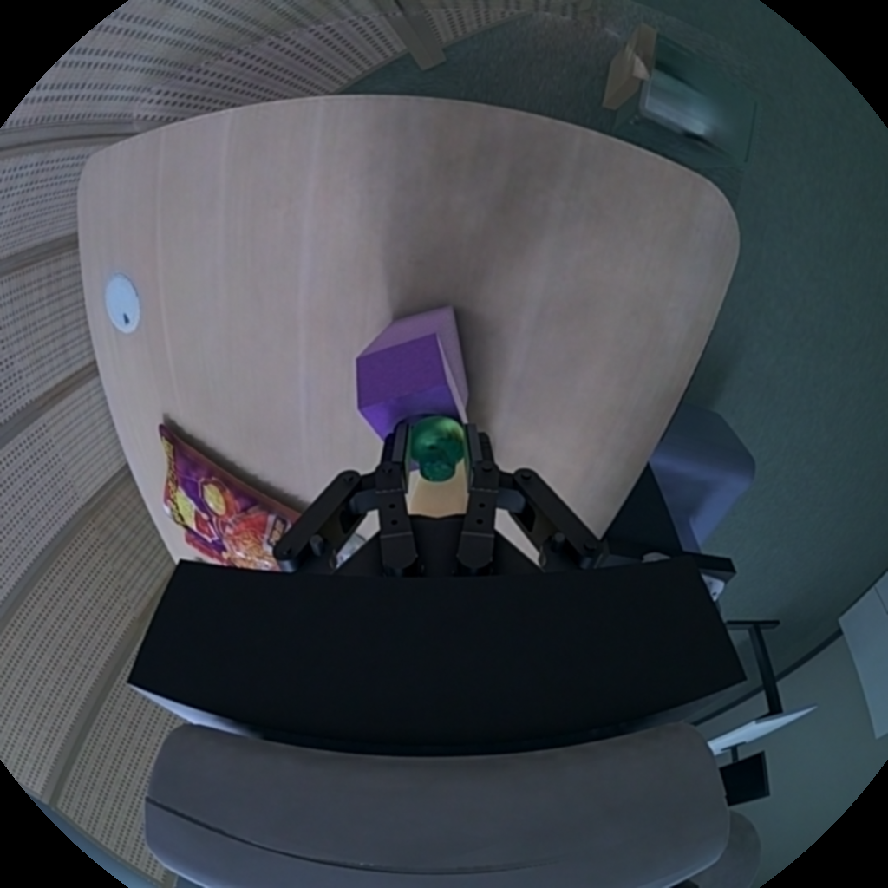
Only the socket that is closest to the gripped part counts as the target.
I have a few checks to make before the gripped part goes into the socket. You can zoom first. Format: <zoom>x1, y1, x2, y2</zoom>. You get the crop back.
<zoom>350, 360, 510, 520</zoom>
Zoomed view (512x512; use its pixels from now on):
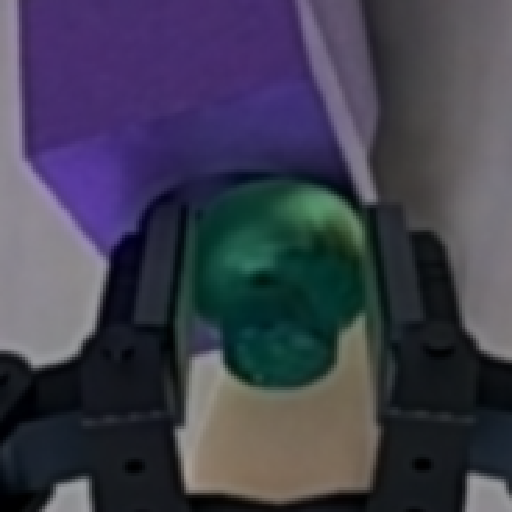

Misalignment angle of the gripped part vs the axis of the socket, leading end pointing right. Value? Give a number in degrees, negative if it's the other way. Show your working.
Leading end at (278, 236)
20 mm back along its center line: (279, 320)
If it were straight, that would be at (295, 329)
The difference has a component of 14.4 px left
At about 5.62 px/mm, that's 14.4 / 5.62 = 2.6 mm
Its back end leans asin(2.6 / 20) = 7° that way, so its leading end points right
Answer: 7

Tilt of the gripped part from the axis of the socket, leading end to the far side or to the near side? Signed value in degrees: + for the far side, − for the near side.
11
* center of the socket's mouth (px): (226, 223)
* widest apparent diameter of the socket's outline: 181 px
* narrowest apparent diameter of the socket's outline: 97 px
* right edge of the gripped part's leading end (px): (362, 230)
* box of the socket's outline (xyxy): [136, 170, 316, 270]
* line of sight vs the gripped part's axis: 48°
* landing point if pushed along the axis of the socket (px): (274, 217)
